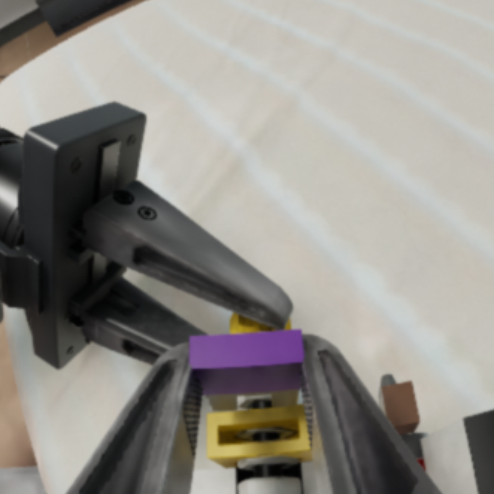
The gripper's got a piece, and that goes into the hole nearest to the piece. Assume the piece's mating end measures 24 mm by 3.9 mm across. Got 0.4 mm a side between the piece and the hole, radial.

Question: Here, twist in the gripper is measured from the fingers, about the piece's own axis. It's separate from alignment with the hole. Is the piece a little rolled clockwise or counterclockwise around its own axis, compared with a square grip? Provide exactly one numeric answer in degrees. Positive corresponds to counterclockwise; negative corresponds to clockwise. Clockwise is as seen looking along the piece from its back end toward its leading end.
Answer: 0.6
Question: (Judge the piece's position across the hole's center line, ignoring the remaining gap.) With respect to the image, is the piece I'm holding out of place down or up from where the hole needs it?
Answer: up
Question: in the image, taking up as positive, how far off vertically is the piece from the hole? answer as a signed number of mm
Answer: +6.7 mm
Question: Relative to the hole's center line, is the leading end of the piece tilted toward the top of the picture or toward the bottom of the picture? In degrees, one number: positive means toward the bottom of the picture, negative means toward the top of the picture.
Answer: 0.4
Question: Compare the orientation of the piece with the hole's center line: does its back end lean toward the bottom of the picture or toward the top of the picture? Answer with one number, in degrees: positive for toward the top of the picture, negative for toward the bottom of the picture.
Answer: 0.4
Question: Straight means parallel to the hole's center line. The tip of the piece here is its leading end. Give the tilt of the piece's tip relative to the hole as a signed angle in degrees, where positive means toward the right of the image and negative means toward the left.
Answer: -9.5°
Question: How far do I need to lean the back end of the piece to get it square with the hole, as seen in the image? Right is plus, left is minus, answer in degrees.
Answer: -9.5°
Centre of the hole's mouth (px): (257, 432)
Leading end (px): (255, 405)
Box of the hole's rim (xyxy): [217, 418, 300, 445]
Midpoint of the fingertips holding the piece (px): (248, 358)
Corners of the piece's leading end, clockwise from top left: (216, 403), (293, 398), (294, 407), (216, 412)
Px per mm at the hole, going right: 3.3
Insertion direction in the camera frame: [0.23, 0.67, 0.71]
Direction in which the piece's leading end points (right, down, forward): [0.06, 0.69, 0.72]
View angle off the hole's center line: 17.0°
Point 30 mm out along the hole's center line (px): (232, 407)
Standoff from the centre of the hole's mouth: 7.4 mm
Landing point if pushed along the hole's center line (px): (260, 412)
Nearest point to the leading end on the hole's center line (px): (252, 427)
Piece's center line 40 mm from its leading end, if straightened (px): (216, 356)
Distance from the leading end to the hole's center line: 6.7 mm
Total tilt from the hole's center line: 9.6°
